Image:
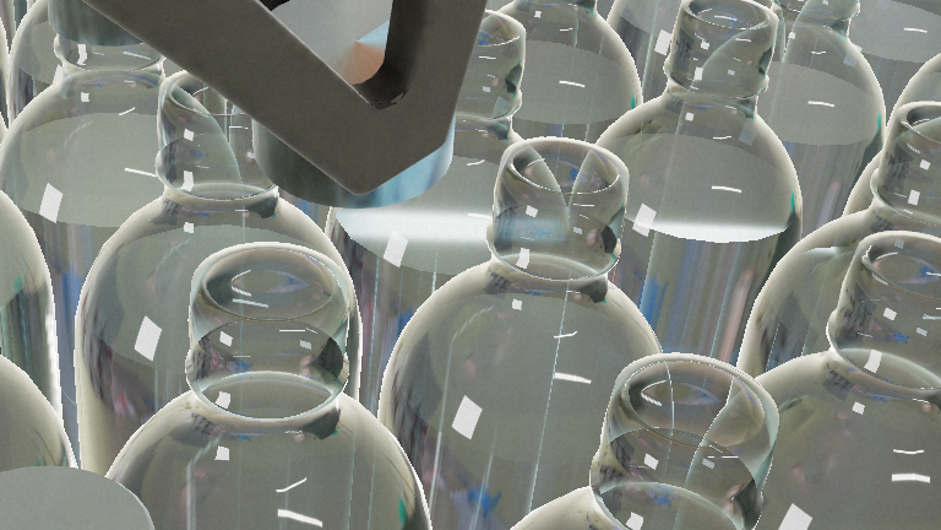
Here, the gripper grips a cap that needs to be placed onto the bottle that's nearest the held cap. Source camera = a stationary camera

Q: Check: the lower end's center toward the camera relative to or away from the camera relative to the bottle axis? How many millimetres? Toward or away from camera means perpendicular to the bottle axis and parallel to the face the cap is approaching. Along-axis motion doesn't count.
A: toward, 9.7 mm

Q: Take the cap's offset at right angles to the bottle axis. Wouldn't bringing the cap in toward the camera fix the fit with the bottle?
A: No

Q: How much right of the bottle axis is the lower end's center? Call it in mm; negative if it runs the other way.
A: 11.3

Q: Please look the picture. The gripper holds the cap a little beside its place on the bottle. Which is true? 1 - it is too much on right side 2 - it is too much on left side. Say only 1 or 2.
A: 1

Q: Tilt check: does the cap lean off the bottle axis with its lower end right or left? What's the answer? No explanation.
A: right

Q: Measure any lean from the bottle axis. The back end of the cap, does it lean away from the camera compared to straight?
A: No

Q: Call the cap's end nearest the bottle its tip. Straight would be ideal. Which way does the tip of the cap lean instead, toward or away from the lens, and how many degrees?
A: Away from the lens, 9°
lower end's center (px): [353, 145]
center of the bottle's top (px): [270, 282]
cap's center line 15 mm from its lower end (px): [355, 54]
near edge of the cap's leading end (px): [353, 208]
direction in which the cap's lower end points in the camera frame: [-0.08, 0.74, 0.66]
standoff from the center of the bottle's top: 30.3 mm
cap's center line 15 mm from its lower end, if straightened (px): [360, 46]
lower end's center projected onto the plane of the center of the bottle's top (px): [342, 321]
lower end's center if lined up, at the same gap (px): [275, 109]
